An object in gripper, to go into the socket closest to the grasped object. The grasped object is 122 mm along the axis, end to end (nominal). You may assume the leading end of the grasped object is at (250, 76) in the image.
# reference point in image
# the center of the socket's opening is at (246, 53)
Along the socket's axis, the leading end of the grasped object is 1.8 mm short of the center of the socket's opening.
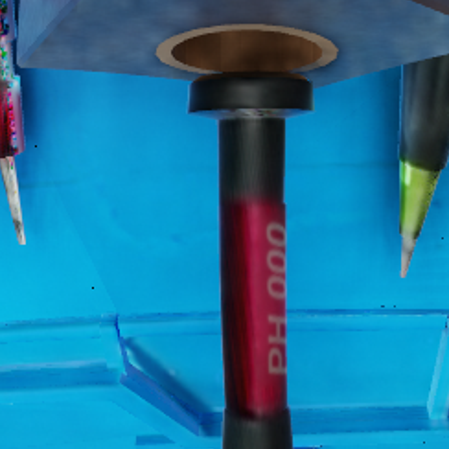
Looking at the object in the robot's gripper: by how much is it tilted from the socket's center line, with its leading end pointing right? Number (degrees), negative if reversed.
-1.0
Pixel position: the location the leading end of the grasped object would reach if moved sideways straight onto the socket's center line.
(246, 68)
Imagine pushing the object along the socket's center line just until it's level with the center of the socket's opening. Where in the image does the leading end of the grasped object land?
(250, 62)
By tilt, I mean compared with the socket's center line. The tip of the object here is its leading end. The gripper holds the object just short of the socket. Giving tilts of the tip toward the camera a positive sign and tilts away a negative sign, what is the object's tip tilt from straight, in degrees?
+8.9°
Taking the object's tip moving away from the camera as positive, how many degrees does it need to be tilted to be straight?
8.9°
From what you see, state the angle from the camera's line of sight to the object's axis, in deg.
83.5
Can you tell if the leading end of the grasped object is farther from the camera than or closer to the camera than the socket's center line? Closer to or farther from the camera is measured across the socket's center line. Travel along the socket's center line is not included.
Farther
